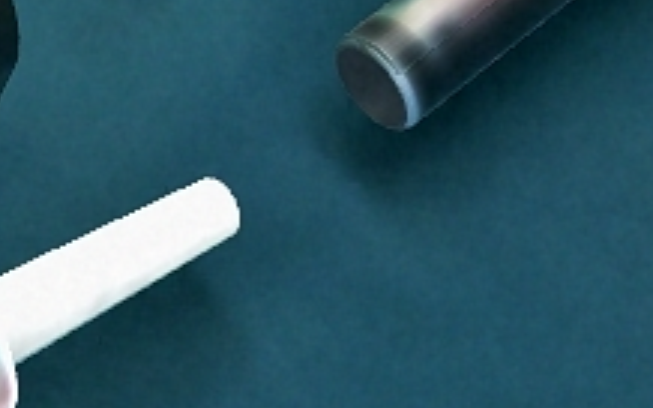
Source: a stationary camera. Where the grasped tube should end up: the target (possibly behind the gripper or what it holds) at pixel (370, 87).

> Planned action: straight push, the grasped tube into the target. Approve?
Not yet. Swing the grasped tube's rear end 8° toward the bottom of the picture and 12° to the far side, pivoting on its leading end. Then push it straight in.

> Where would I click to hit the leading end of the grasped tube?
(219, 206)

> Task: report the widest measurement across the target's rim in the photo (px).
94 px

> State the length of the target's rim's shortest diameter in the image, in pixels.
41 px

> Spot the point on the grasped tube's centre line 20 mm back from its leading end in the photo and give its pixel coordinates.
(56, 293)

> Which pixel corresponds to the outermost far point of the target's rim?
(354, 100)

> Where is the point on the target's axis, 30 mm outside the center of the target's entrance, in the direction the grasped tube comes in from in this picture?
(142, 265)

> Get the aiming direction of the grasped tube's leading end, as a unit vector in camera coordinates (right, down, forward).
[0.75, -0.42, 0.52]

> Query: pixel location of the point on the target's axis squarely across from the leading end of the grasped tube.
(217, 206)
